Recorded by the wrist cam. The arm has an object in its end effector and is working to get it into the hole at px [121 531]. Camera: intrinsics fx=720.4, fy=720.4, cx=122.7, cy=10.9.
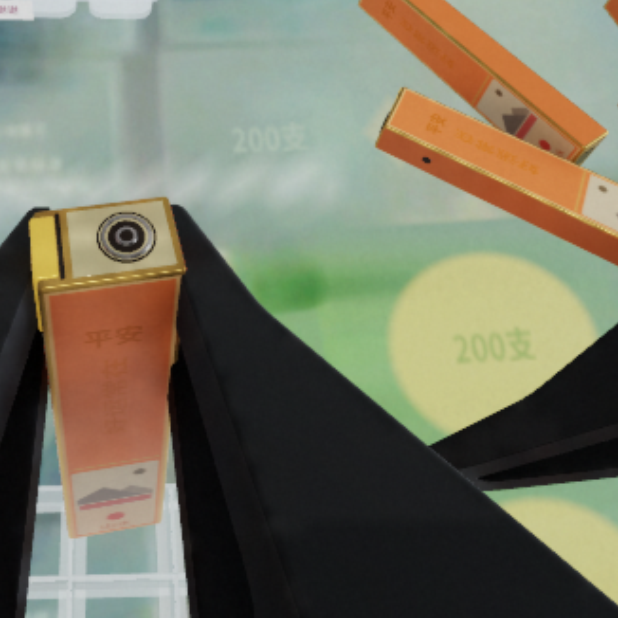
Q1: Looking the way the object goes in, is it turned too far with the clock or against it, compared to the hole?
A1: Against it
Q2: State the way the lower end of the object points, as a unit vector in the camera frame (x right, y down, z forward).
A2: [0.00, 0.79, 0.61]
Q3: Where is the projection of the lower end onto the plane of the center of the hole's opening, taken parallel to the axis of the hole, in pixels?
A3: (111, 501)
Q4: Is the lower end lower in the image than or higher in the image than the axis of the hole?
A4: Higher
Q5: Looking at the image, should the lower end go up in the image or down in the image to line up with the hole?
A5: Down
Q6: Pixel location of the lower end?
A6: (111, 497)
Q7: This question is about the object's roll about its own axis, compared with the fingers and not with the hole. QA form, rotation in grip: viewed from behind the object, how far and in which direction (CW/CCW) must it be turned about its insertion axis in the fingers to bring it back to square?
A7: 7.7° CW
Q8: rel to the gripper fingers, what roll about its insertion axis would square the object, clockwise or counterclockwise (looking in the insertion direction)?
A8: clockwise
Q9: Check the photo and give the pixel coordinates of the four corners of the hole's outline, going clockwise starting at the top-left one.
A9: (74, 492), (167, 488), (172, 572), (73, 576)
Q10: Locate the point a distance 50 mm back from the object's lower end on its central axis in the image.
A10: (109, 366)
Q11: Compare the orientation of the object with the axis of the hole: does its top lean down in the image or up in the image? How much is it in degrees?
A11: Up, 8.7 degrees
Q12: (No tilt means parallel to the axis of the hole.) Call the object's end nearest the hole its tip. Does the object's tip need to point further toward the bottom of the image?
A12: No
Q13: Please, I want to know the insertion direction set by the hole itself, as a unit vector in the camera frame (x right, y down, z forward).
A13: [-0.01, 0.69, 0.72]
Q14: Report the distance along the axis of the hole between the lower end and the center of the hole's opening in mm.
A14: Unclear when looking along the axis: roughly 1 to 19 mm. A look from the side would help.
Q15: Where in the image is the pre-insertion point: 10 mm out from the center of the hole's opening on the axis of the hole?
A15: (122, 521)
